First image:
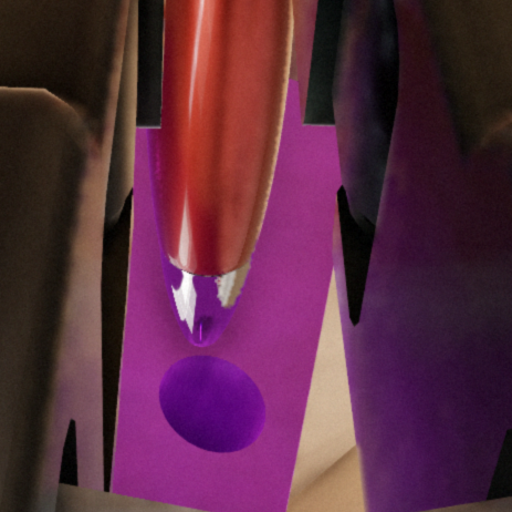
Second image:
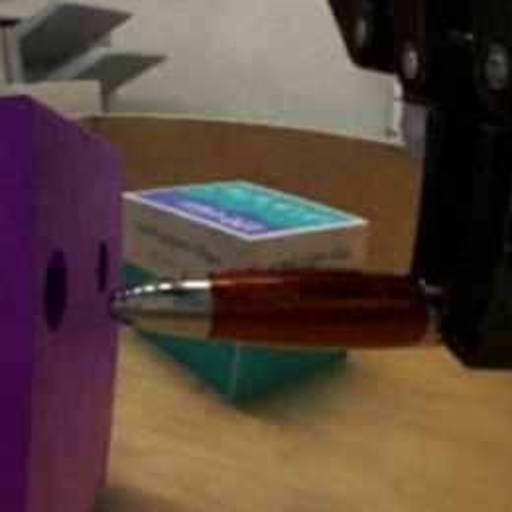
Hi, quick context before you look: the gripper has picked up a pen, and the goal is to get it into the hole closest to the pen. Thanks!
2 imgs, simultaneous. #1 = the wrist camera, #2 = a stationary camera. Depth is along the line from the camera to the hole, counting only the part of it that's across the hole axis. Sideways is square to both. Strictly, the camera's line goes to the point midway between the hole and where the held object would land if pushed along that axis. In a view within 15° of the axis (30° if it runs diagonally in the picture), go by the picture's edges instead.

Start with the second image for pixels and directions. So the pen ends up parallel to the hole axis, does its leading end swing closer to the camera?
No

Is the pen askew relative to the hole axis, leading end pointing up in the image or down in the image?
Down

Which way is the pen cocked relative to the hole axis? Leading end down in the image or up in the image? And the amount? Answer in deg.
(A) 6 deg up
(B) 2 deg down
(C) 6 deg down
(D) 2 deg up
C

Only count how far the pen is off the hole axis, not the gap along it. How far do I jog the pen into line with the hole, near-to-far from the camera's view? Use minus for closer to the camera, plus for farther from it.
-4.3 mm

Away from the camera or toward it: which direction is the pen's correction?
Toward the camera.
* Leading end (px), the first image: [201, 334]
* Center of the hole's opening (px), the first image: [212, 402]
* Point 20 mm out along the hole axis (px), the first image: [270, 285]
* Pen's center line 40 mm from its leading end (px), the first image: [221, 47]
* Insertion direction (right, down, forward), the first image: [-0.28, 0.77, 0.57]
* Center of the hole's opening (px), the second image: [56, 290]
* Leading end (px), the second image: [107, 305]
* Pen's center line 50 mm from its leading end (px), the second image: [396, 312]
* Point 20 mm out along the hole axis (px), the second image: [193, 303]
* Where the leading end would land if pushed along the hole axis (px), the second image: [63, 301]
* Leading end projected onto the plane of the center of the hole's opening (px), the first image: [183, 373]
